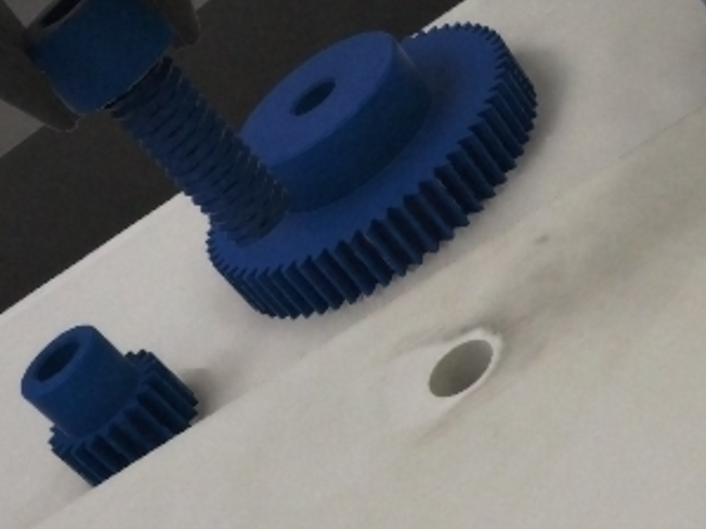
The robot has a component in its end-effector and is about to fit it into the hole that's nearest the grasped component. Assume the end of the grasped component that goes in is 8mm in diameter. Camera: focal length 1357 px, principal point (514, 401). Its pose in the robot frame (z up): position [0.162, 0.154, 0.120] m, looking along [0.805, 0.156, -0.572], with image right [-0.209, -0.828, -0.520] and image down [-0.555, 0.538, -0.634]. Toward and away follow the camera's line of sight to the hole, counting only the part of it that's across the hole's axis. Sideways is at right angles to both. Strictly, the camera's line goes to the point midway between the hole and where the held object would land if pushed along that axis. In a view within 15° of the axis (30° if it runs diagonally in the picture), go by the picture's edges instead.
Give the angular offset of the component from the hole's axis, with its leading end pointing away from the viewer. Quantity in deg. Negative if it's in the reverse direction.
-1
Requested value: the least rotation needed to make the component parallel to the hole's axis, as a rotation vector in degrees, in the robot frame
[1, -1, 0]
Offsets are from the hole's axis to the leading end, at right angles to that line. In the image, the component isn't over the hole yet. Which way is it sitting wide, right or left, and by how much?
Left, 6 mm
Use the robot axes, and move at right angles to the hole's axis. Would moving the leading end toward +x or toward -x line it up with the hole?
+x
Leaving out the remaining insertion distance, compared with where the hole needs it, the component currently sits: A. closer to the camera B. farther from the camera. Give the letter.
A
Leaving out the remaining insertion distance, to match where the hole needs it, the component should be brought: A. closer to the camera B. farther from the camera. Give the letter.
B
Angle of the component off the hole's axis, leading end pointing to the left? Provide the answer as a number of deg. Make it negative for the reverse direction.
-1
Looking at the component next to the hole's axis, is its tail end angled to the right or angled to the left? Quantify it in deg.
left, 1°
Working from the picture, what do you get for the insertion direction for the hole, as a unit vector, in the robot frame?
[0.00, 0.00, -1.00]
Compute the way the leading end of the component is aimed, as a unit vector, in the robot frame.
[-0.02, -0.02, -1.00]
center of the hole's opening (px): (459, 367)
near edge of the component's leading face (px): (271, 231)
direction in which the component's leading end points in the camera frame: [0.54, 0.63, 0.55]
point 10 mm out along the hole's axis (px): (412, 310)
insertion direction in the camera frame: [0.52, 0.63, 0.57]
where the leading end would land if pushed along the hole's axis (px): (433, 414)
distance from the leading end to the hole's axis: 7 mm
